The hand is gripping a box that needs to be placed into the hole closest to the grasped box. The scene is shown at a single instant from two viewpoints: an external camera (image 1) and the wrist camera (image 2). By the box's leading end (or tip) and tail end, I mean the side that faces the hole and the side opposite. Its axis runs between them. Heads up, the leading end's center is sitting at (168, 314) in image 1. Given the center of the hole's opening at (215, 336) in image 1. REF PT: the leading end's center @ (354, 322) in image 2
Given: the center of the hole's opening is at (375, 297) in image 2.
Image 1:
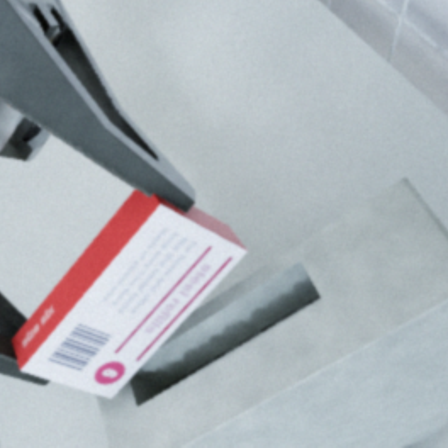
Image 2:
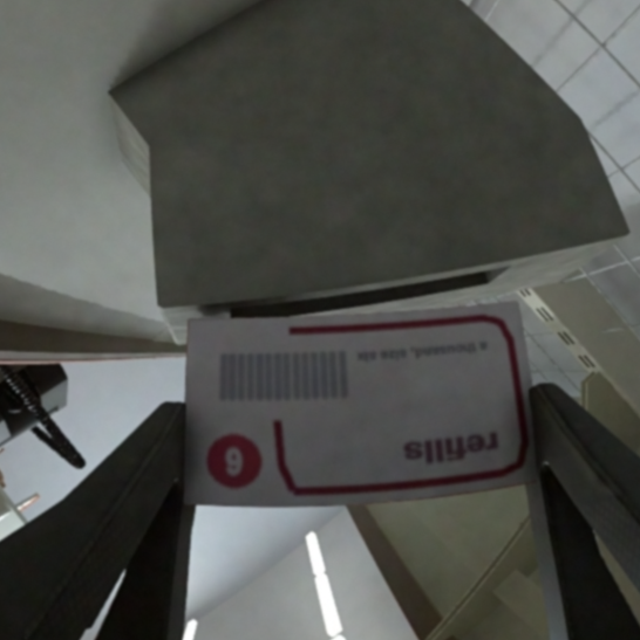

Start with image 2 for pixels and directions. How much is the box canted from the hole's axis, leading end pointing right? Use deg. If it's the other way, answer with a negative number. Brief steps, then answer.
Leading end at (354, 322)
30 mm back along its center line: (364, 470)
If it were straight, that would be at (386, 466)
The difference has a component of 22.0 px left
At about 5.29 px/mm, that's 22.0 / 5.29 = 4.2 mm
Its tail end leans asin(4.2 / 30) = 8° that way, so its leading end points right
So: 8
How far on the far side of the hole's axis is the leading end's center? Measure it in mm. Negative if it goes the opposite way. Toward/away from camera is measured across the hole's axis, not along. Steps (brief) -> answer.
Image 2: leading end at (354, 322), hole at (375, 297)
Image 1: leading end at (168, 314), hole at (215, 336)
Let g be the gap along the axis, d the offset away from image 2's camera, and s the offset to the right in image 2
s ≈ -5.6 mm
In image 2 it looks 4.2 mm out along the axis: 0.97 g + 0.23 d + 0.01 s = 4.2
In image 1 it looks 15.5 mm out along the axis: 0.59 g - 0.78 d - 0.22 s = 15.5
Solving: g = 7.4 mm, d = -12.7 mm
So: -12.7
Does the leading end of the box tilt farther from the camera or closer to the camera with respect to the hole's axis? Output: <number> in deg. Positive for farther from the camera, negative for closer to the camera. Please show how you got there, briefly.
If it were straight, the box would be seen about 79° from end-on
It's seen about 74° from end-on
Its tail end leans 79 - 74 = 5° closer to the camera, so its leading end points farther from the camera
So: 5
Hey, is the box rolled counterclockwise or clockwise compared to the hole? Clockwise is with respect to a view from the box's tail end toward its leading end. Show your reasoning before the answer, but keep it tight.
Across its leading end, its midline runs from (195, 326) to (509, 309)
Matched to the hole, that would run from (190, 318) to (500, 318)
So it's rolled about 10° counterclockwise
So: counterclockwise
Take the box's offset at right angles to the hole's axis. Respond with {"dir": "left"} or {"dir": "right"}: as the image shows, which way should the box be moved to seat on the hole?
{"dir": "right"}
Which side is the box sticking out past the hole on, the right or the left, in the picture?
left
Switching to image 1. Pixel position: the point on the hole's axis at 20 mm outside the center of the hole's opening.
(179, 313)
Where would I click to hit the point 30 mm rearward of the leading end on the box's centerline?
(96, 284)
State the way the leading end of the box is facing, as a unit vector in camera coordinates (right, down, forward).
[0.76, 0.37, 0.53]
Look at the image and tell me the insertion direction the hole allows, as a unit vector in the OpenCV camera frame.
[0.64, 0.44, 0.63]
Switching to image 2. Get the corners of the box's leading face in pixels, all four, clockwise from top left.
(187, 317), (518, 299), (501, 318), (202, 334)
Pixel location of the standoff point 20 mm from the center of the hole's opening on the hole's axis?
(395, 381)
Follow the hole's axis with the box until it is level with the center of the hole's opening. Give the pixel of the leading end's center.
(347, 288)
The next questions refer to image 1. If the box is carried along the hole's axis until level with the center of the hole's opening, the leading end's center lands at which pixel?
(181, 322)
